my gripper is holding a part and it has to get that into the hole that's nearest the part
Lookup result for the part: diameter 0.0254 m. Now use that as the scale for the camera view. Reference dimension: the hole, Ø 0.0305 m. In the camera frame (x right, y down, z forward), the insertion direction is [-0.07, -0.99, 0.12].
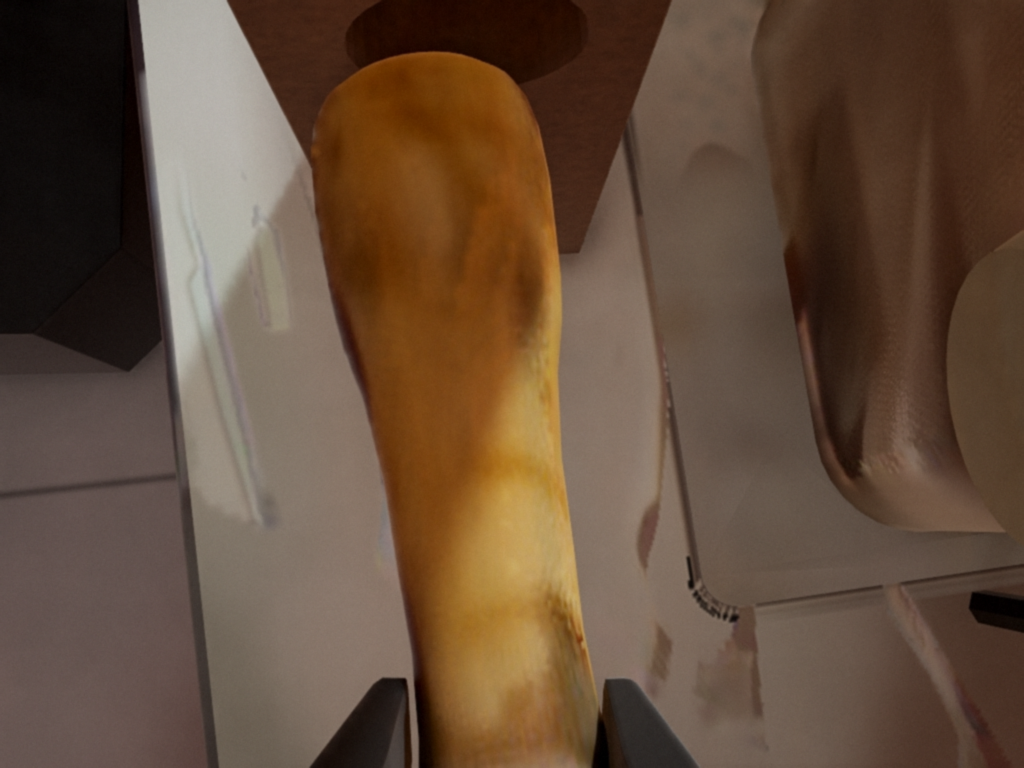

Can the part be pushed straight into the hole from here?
No. Tilt the part's rear end 4° left, pivoting on its leading end. Shift the part 6 mm right and 13 mm farther from the camera. Then slide it straight in.
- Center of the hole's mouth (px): (468, 42)
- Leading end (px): (416, 75)
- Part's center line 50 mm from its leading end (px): (480, 527)
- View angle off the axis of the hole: 65°
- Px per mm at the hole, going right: 8.0
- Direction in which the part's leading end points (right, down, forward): [-0.15, -0.98, 0.14]
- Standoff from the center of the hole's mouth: 10 mm
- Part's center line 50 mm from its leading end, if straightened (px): (444, 531)
